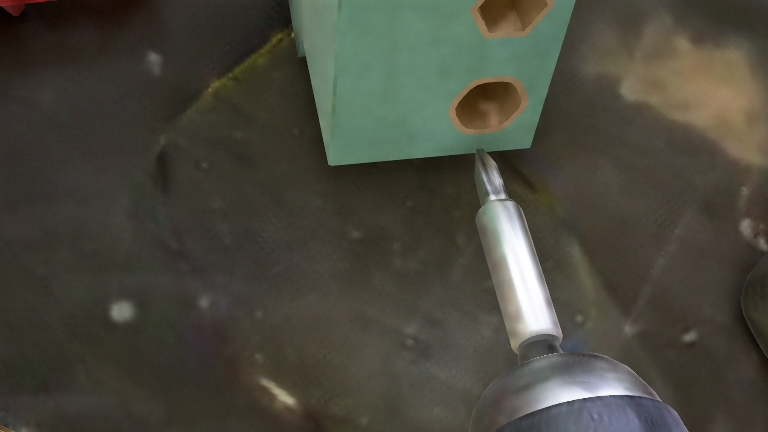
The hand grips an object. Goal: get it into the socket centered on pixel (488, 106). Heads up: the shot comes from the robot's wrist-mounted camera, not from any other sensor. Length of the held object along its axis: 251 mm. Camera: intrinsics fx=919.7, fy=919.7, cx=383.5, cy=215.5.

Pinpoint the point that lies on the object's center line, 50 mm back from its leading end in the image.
(540, 347)

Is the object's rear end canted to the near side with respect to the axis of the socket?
yes

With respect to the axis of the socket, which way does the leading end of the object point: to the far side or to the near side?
far side

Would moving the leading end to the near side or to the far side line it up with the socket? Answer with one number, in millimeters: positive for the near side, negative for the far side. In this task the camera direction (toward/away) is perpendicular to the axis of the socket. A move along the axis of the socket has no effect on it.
9.4

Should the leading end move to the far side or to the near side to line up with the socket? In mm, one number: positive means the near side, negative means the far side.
9.4

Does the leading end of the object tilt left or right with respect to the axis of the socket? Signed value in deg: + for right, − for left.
1

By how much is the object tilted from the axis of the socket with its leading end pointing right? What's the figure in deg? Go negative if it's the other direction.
1

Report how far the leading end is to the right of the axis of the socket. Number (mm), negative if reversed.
-4.9

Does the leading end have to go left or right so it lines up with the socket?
right

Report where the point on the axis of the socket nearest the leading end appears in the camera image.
(491, 114)

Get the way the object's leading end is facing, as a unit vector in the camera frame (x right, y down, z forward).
[-0.16, -0.75, 0.64]

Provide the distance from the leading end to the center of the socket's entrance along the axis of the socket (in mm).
2.3 mm

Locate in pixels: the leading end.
(478, 149)

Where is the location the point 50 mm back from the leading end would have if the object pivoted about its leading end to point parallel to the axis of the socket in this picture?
(548, 353)

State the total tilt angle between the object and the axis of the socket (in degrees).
4 deg
